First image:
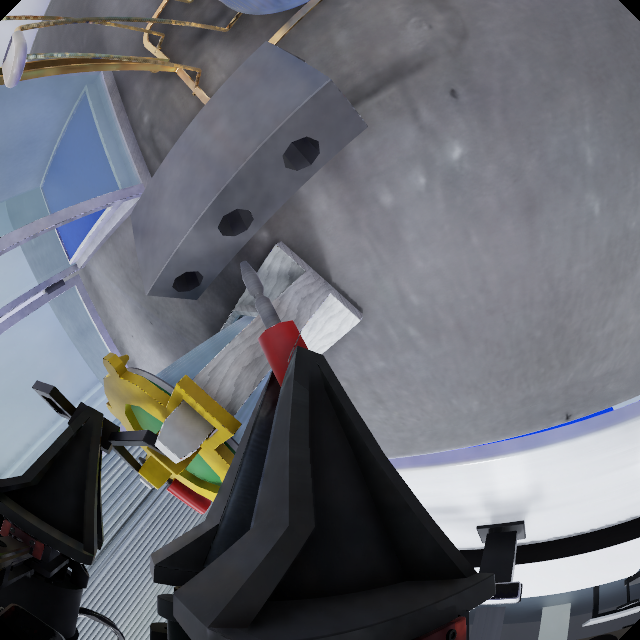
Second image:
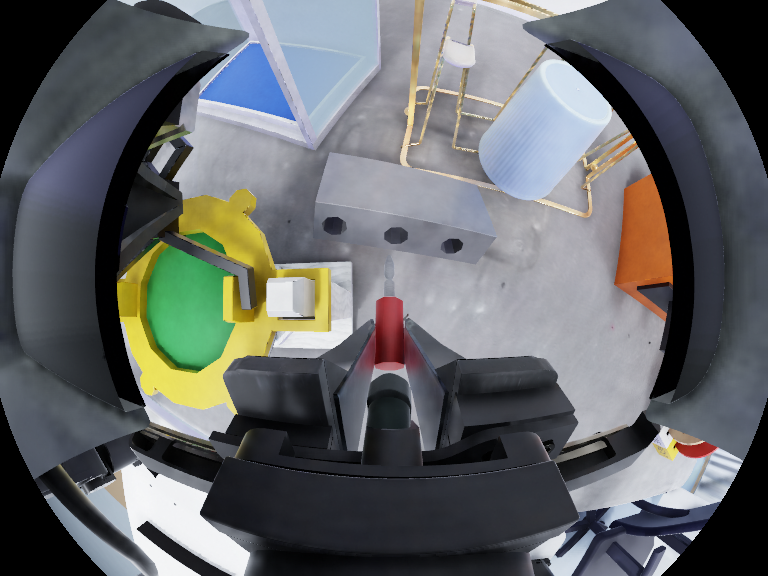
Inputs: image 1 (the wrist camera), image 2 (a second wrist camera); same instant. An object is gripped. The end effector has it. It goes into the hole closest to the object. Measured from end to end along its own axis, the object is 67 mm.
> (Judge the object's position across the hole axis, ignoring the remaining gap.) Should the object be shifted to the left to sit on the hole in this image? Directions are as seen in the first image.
No
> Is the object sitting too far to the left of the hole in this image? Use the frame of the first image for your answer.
Yes
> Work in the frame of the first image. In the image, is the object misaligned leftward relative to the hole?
Yes
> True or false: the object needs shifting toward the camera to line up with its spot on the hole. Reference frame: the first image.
True
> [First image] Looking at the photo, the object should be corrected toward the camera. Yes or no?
Yes
